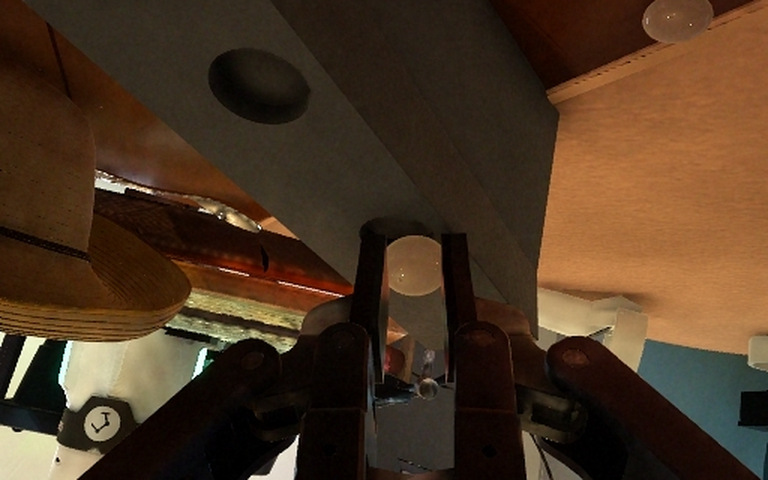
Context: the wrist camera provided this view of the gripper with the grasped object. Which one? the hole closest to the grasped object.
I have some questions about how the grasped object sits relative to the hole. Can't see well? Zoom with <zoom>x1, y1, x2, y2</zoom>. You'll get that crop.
<zoom>320, 150, 510, 340</zoom>
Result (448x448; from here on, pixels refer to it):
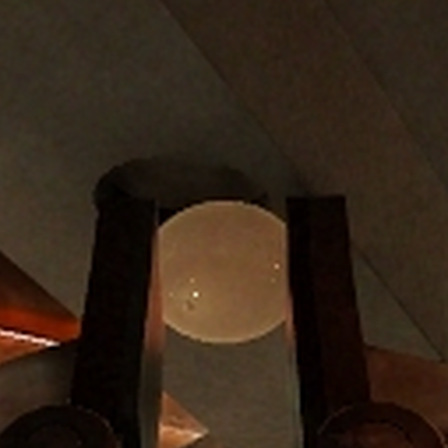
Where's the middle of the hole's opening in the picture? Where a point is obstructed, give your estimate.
[181, 205]
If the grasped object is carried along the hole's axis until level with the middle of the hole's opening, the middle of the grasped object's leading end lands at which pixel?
[227, 216]
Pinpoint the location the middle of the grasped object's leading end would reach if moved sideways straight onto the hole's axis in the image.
[177, 242]
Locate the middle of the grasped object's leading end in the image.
[224, 252]
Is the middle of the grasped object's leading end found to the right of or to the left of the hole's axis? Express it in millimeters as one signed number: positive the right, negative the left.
5.8
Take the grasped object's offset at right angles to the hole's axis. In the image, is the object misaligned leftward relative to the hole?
No
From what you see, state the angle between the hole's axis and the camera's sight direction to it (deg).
58
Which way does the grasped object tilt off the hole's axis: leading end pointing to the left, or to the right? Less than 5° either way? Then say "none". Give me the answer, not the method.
none
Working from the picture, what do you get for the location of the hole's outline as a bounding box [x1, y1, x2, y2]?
[93, 156, 272, 250]
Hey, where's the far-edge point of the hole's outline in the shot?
[178, 250]
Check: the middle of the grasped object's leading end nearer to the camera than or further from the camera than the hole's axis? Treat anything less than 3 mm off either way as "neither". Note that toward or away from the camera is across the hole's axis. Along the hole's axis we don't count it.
neither
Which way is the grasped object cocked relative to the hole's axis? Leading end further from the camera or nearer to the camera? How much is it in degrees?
23° further
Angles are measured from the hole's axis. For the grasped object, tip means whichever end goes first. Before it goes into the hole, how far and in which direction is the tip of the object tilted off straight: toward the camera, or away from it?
23° away from the camera
